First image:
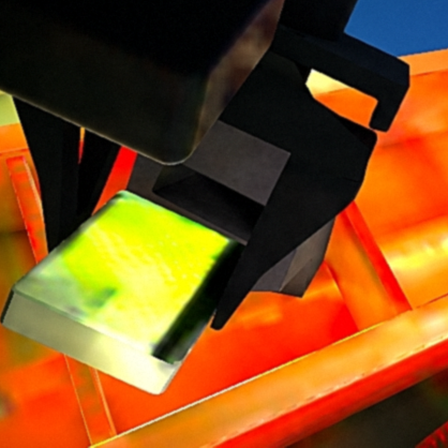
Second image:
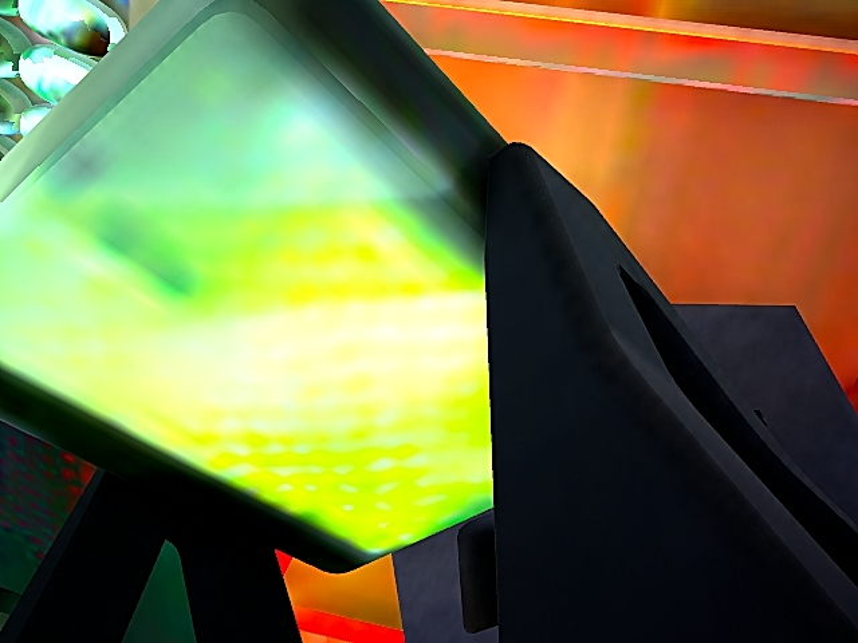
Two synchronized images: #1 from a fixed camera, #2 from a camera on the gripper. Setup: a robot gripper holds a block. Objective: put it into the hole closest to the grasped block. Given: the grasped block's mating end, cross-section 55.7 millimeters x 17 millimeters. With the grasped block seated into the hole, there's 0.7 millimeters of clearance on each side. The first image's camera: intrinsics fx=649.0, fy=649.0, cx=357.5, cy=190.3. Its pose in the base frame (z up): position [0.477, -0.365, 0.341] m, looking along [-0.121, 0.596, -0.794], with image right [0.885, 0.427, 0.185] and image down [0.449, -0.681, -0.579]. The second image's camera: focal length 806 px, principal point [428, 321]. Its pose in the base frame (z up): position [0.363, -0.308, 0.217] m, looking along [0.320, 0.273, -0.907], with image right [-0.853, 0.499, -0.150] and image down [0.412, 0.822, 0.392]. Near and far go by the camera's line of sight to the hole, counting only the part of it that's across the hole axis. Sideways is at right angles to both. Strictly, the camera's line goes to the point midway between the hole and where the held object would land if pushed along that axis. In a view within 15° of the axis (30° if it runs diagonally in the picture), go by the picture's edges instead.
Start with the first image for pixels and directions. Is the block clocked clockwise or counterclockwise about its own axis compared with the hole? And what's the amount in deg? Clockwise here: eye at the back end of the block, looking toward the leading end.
Clockwise, 2°
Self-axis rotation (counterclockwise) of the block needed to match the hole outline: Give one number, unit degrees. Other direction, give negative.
2
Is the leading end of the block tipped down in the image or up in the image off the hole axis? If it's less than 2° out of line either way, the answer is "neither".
Up
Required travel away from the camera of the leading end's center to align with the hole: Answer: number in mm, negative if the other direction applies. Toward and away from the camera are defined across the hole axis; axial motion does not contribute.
0.8
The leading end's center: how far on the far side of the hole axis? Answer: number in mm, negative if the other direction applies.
-0.8
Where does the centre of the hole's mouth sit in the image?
[214, 202]
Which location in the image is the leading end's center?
[179, 233]
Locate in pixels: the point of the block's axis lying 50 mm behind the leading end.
[109, 314]
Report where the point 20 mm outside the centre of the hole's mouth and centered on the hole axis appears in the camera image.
[191, 215]
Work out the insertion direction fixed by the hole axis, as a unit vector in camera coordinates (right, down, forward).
[0.24, -0.22, 0.94]
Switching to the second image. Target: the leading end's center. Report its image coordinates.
[492, 453]
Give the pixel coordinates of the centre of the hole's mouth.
[608, 524]
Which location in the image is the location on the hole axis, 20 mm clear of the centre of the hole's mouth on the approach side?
[562, 487]
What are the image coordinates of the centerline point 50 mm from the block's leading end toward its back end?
[184, 228]
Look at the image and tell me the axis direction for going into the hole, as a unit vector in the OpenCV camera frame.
[0.49, 0.45, 0.75]
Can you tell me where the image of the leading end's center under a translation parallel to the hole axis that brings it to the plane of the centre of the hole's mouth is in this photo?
[585, 522]
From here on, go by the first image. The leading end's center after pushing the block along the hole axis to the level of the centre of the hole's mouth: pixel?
[220, 209]
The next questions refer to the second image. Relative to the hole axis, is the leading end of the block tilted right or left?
Right
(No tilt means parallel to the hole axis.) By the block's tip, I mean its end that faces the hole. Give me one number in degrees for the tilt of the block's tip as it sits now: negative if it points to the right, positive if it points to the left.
-10°
